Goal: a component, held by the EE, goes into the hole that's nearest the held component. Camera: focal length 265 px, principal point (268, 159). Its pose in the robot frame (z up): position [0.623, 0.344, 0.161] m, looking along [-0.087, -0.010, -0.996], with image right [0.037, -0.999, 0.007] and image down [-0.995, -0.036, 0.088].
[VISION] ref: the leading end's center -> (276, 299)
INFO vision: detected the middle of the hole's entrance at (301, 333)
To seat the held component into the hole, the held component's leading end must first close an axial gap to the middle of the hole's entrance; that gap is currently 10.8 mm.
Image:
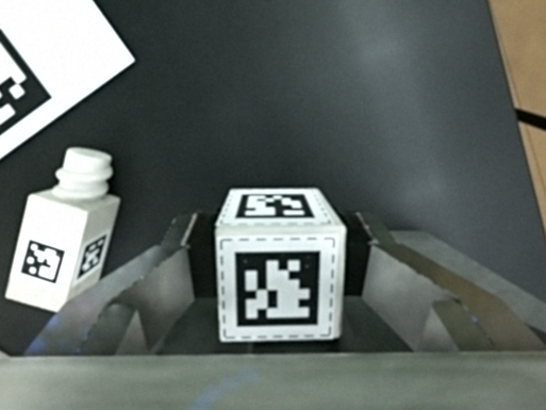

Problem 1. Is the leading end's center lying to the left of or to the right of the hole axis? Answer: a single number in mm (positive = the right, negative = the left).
-7.2
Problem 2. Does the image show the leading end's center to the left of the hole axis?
Yes
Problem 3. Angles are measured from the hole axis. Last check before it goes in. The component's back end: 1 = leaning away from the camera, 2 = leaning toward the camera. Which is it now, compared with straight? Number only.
2
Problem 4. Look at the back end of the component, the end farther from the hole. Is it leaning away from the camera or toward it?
Toward it
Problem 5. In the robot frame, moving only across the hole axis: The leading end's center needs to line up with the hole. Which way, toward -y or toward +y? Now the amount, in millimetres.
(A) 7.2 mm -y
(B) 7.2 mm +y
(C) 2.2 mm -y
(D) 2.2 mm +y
A
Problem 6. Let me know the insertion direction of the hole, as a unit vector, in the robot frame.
[-1.00, -0.04, 0.00]
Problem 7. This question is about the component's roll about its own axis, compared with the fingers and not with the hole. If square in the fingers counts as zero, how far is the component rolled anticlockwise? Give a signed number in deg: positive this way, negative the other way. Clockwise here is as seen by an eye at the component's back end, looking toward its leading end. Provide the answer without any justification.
+1
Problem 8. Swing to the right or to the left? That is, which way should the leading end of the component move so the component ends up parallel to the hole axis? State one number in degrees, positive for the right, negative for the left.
+1
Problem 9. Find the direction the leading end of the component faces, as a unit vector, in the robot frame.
[-0.99, -0.04, -0.10]
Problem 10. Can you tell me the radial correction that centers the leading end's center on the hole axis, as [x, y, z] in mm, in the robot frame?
[0.3, -7.2, 0.3]
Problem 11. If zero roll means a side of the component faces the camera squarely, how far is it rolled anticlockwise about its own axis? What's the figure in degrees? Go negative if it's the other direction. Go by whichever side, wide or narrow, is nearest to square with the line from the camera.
+3
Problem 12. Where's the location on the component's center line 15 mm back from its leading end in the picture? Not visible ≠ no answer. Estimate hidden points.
(277, 253)
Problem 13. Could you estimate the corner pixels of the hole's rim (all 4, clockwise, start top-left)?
(251, 301), (338, 300), (374, 381), (244, 383)
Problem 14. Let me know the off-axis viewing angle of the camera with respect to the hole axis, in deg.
52
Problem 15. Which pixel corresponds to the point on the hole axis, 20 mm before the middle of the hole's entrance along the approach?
(301, 269)
